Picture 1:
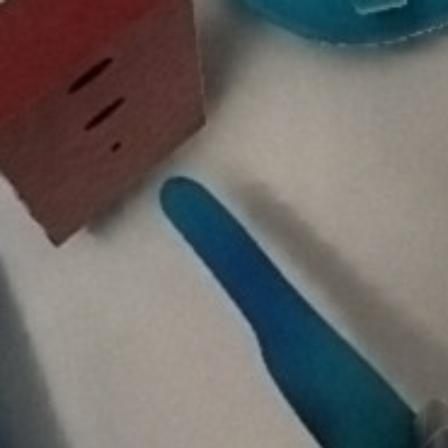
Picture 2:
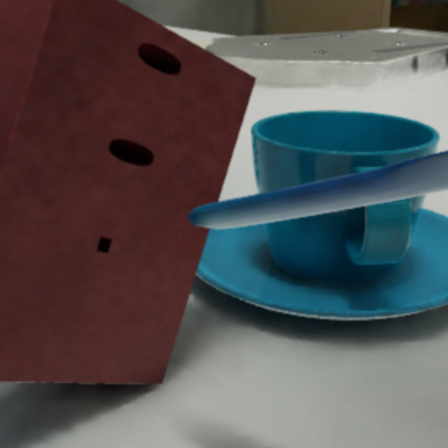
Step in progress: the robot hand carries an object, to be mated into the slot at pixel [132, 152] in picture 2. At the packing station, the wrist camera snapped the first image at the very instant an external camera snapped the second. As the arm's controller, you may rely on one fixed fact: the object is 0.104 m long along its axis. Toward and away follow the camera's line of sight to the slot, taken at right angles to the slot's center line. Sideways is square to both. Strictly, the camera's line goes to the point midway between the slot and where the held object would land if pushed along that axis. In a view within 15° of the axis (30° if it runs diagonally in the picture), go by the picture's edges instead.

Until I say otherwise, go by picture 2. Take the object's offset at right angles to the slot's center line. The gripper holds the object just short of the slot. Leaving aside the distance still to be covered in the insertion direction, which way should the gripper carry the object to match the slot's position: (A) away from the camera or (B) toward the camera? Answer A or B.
B
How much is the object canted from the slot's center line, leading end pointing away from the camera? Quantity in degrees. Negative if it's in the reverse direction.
6.4
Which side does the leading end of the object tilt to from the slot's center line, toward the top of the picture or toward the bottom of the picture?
Down
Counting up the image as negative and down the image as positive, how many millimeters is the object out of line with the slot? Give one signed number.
+9.4 mm
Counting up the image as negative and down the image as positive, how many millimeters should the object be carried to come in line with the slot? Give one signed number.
-9.4 mm
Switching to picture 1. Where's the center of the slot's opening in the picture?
(104,114)
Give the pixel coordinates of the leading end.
(168,182)
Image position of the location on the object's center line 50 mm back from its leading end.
(293,330)
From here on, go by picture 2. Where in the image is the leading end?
(195,220)
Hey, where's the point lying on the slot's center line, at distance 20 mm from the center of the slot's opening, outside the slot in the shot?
(199,171)
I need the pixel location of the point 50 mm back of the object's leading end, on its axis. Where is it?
(427,177)
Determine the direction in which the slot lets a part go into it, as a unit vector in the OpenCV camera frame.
[-0.74, -0.26, 0.63]
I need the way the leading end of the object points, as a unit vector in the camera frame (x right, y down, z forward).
[-0.72, 0.11, 0.68]
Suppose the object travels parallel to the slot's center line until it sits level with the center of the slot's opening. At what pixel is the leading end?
(125,197)
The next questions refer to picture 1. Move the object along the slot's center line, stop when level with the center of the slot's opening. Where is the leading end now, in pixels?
(115,125)
